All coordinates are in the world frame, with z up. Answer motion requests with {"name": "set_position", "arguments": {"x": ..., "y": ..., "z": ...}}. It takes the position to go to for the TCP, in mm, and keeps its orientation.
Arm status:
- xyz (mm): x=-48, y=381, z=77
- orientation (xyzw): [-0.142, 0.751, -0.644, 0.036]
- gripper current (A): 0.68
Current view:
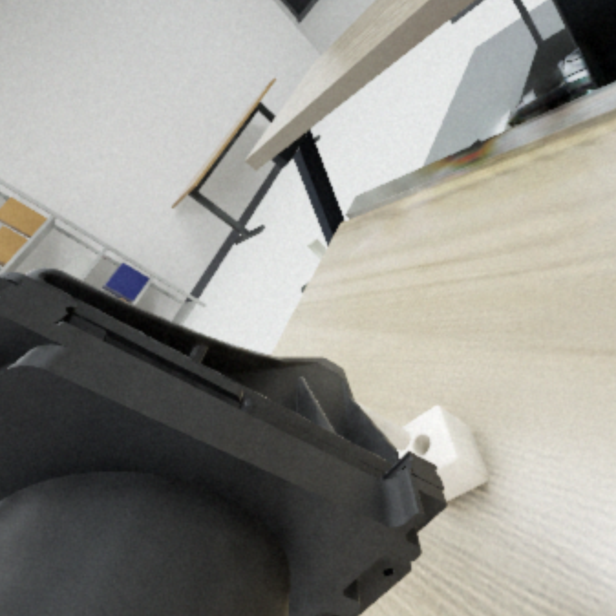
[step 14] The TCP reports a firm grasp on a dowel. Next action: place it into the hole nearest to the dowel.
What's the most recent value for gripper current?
0.68 A

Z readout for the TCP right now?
77 mm

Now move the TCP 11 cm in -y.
{"name": "set_position", "arguments": {"x": -48, "y": 271, "z": 77}}
